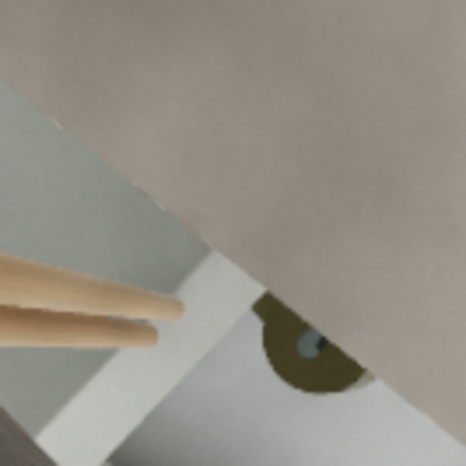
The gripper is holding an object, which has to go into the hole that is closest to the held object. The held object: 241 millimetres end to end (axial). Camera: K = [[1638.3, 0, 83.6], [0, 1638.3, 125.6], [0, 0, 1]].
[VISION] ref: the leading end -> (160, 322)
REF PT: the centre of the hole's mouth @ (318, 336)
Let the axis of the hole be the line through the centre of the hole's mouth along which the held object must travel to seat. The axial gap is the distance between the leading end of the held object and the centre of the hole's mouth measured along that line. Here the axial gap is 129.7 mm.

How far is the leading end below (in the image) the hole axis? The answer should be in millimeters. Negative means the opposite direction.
-1.6
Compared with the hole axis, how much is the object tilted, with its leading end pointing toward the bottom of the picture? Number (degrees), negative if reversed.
0.6
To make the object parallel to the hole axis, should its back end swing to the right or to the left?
left
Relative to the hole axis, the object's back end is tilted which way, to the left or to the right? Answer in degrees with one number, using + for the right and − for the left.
3.7
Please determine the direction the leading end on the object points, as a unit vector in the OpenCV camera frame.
[0.25, 0.14, 0.96]
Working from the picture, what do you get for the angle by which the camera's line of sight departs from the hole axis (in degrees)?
10.0 degrees
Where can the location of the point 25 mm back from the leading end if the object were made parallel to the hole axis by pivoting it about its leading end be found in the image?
(124, 320)
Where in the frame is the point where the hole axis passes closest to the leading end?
(201, 330)
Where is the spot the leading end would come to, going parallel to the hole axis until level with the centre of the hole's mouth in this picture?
(287, 330)
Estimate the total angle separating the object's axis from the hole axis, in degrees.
3.7 degrees
